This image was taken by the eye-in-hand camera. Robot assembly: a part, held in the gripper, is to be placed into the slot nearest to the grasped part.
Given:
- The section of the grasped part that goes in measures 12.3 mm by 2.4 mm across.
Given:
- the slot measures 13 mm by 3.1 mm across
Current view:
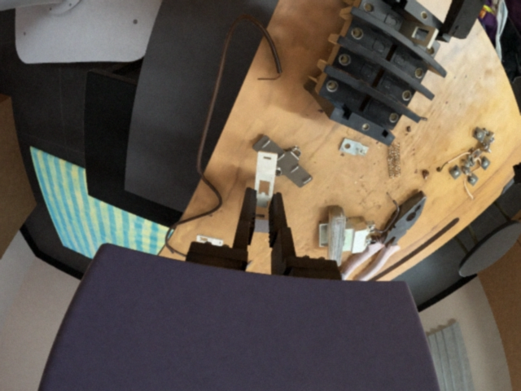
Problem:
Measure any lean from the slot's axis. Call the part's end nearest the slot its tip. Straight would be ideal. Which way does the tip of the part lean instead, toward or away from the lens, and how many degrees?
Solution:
Toward the lens, 14°
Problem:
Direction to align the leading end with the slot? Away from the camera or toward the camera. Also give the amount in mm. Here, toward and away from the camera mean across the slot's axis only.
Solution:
away, 9.5 mm
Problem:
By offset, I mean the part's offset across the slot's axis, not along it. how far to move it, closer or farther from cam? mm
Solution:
farther, 9.5 mm
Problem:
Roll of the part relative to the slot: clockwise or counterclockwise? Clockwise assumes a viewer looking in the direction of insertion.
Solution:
clockwise
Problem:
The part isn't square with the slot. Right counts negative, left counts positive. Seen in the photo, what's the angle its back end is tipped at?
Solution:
2°
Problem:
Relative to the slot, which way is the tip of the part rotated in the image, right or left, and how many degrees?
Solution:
Right, 2 degrees
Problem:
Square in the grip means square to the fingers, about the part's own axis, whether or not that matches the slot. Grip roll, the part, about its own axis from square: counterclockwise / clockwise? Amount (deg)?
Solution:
clockwise, 13°
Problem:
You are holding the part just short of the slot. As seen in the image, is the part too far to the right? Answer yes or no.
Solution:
Yes
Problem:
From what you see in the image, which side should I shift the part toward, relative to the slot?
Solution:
The left
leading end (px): (261,206)
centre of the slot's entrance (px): (256,215)
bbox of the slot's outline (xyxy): [248, 213, 265, 217]
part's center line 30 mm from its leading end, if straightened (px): (267,171)
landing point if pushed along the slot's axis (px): (258,224)
